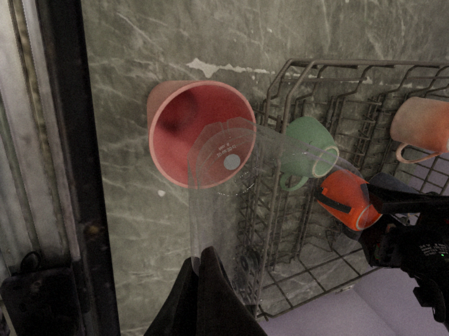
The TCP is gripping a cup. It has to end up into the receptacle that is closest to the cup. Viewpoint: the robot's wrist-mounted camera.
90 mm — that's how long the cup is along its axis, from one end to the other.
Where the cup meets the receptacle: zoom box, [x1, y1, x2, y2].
[130, 10, 400, 280]
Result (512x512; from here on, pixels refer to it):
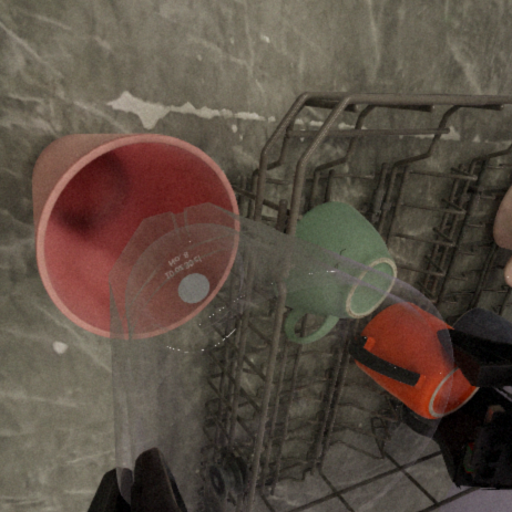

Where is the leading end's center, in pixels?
(189, 282)

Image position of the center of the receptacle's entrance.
(147, 247)

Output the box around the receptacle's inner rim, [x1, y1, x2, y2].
[44, 142, 234, 334]

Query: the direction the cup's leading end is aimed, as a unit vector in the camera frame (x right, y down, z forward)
[-0.26, -0.43, 0.86]

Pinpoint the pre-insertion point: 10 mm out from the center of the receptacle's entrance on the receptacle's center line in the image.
(156, 255)

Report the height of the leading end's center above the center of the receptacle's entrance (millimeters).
15.3

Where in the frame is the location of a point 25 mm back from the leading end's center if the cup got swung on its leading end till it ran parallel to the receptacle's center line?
(218, 309)

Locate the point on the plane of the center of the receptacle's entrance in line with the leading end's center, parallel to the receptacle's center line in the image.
(174, 268)

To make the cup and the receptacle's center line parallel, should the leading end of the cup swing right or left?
Left

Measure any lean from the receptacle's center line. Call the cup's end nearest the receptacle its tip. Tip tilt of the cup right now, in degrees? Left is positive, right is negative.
-8°

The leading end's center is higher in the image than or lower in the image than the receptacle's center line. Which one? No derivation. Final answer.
Lower

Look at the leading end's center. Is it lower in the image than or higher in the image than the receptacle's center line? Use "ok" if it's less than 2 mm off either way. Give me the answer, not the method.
Lower
